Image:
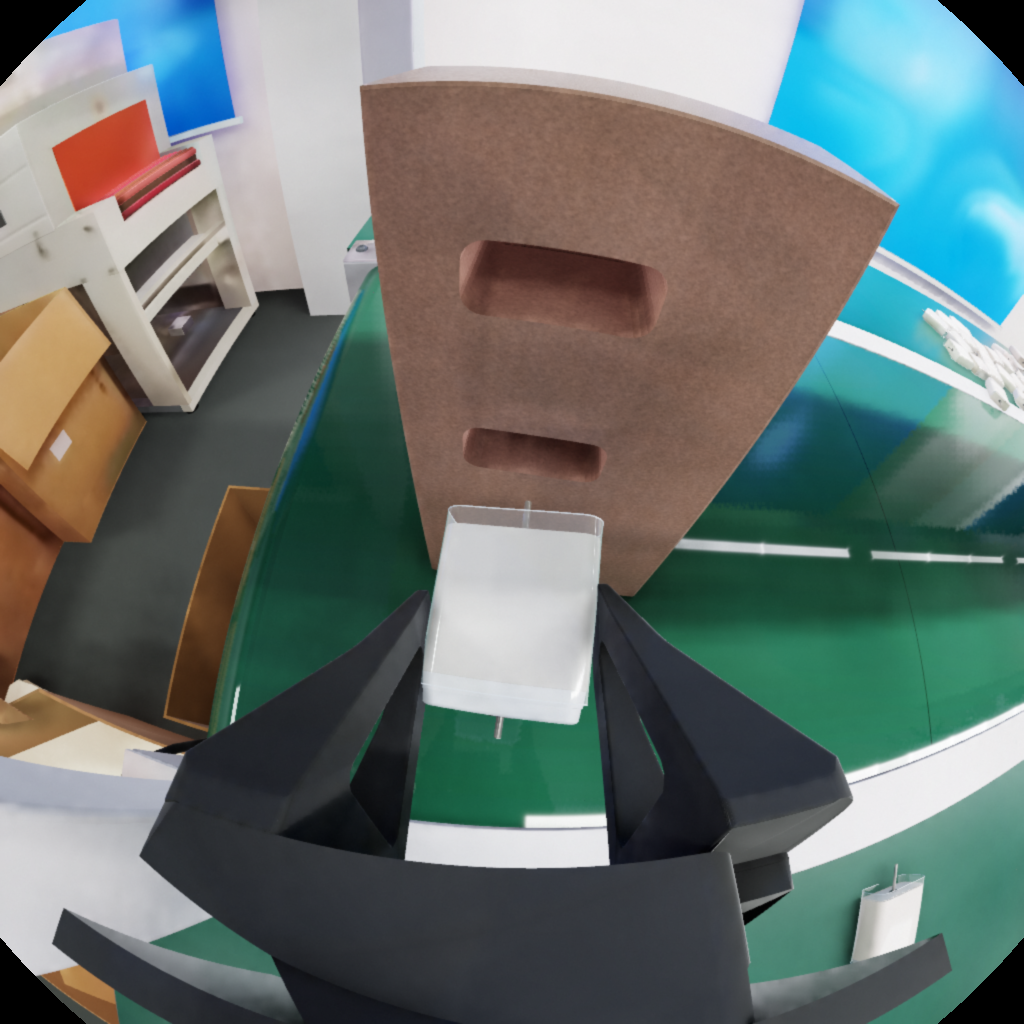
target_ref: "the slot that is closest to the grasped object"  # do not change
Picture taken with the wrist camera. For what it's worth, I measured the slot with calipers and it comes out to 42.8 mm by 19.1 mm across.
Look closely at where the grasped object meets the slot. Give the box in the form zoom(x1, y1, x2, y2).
zoom(210, 330, 730, 850)
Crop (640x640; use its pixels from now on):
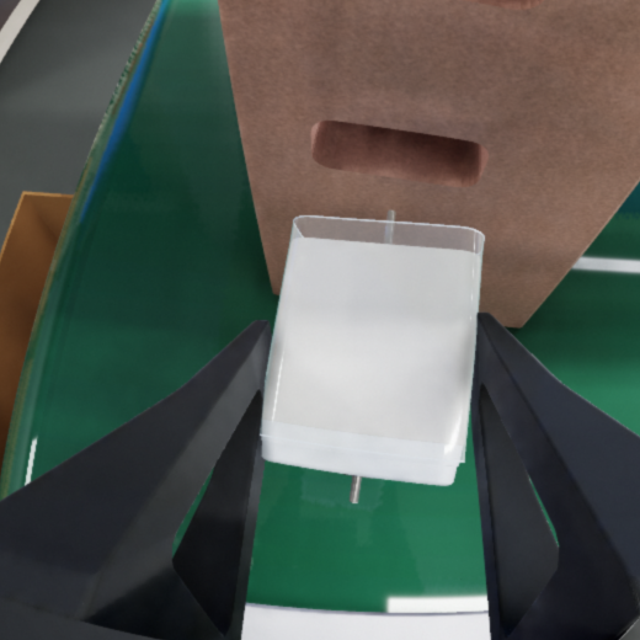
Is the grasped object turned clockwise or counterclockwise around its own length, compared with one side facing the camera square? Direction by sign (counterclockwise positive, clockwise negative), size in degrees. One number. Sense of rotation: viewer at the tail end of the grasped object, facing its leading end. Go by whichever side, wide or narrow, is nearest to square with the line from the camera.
8
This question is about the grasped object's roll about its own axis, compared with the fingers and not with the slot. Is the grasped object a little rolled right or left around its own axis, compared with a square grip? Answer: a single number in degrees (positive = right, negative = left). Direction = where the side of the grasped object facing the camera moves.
-7
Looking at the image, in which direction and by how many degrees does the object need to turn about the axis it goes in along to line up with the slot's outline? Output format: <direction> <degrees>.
clockwise 10
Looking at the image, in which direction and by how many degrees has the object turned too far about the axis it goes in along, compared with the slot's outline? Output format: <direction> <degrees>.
counterclockwise 10
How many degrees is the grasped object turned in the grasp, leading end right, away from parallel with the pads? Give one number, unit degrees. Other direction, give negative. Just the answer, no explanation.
6
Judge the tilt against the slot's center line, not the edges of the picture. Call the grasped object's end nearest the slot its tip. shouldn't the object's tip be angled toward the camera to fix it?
no
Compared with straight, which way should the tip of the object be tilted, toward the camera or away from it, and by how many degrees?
Away from the camera, 9°
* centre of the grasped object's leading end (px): (391, 211)
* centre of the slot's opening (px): (398, 155)
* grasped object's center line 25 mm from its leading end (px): (378, 319)
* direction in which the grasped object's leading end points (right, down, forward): [0.13, -0.92, 0.37]
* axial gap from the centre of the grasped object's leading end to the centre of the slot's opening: 16.0 mm
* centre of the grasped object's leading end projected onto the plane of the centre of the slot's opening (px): (398, 155)
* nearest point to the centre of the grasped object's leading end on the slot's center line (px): (391, 211)
